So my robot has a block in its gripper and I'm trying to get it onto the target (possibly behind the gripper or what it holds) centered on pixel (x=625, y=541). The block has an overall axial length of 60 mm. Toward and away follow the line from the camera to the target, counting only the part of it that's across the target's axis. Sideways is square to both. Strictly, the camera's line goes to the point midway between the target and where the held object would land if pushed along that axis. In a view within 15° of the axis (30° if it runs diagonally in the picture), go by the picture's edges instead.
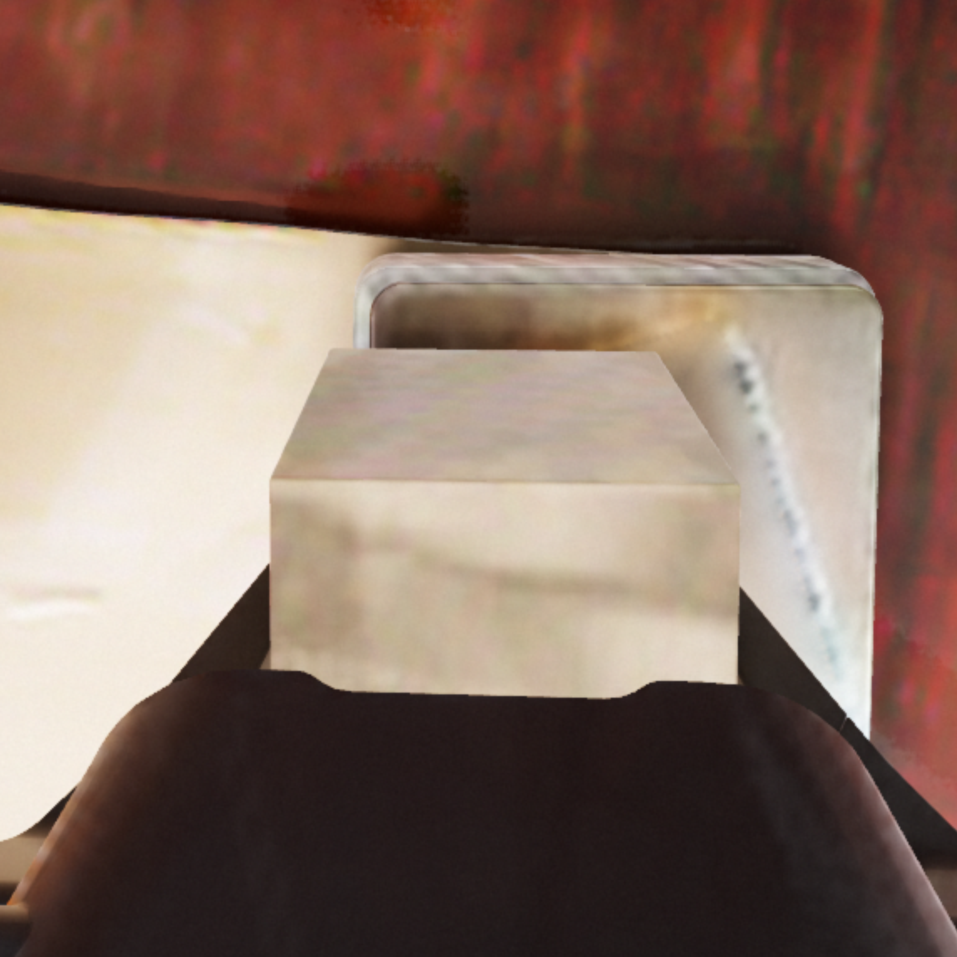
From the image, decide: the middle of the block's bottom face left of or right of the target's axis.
left
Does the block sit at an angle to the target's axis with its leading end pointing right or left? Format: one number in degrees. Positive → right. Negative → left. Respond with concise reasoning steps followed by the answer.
Leading end at x=491, y=509
50 mm back along its center line: x=500, y=665
If it were straight, that would be at x=527, y=657
The difference has a component of 28.4 px left
At about 7.38 px/mm, that's 28.4 / 7.38 = 3.8 mm
Its back end leans asin(3.8 / 50) = 4° that way, so its leading end points right
Answer: 4
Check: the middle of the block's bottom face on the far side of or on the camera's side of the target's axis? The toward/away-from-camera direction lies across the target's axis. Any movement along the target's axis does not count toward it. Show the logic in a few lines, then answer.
Leading end at x=491, y=509, target at x=625, y=541
Gap along the axis ≈ 10.5 mm
Pushed straight on, it lands at x=486, y=487
Its miss has a component of 101.6 px towards the camera
Scale that way ≈ 5.06 px/mm
Offset = 101.6 / 5.06 = 20.1 mm
Answer: camera's side
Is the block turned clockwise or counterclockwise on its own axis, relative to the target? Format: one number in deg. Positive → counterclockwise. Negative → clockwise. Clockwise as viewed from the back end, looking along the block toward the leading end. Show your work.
Across its leading end, its midline runs from x=329, y=507 to x=654, y=511
Matched to the target, that would run from x=329, y=505 to x=654, y=513
So it's rolled about 1° counterclockwise
Answer: 1
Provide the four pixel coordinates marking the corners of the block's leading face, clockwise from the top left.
x=329, y=347, x=657, y=350, x=652, y=669, x=330, y=663
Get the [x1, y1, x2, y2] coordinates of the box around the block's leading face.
[329, 347, 657, 669]
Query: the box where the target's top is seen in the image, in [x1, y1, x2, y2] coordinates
[362, 282, 887, 798]
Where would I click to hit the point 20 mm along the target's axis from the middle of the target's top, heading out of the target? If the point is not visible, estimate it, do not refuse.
x=651, y=590
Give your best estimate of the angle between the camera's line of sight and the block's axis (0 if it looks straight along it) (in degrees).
24 degrees
